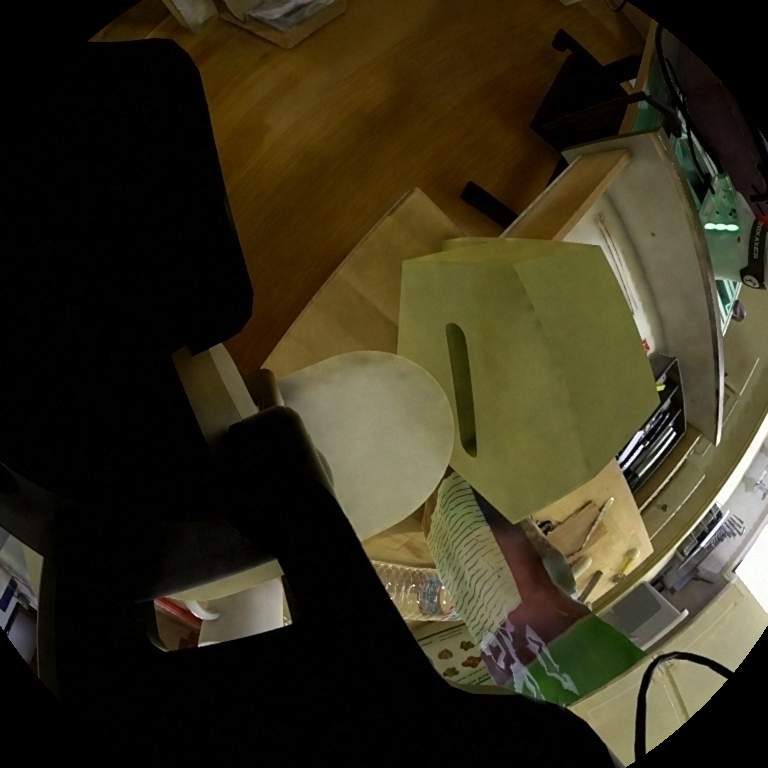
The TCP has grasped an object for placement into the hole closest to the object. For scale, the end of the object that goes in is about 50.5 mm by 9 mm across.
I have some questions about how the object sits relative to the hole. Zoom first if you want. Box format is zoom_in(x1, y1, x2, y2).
zoom_in(250, 180, 600, 530)
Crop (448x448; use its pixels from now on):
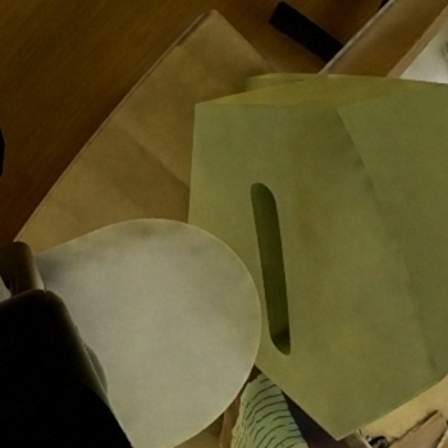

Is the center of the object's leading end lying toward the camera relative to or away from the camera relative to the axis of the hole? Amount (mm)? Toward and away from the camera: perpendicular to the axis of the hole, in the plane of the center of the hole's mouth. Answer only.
16.7 mm toward

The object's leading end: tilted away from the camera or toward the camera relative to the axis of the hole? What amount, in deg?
1° away

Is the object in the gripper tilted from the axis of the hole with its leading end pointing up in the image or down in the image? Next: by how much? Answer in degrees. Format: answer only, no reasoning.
1° up

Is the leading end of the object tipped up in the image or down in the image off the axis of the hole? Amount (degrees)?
1° up

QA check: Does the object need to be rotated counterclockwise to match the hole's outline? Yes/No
No

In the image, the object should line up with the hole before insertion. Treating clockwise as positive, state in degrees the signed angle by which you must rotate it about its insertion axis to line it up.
+4°
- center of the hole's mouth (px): (273, 278)
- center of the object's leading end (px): (255, 297)
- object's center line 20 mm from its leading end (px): (170, 340)
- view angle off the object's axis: 65°
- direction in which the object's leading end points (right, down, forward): [0.88, -0.39, 0.29]
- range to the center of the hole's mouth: 10.5 cm
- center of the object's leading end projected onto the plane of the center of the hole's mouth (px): (308, 269)
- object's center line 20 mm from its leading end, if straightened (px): (169, 339)
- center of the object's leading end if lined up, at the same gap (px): (225, 301)
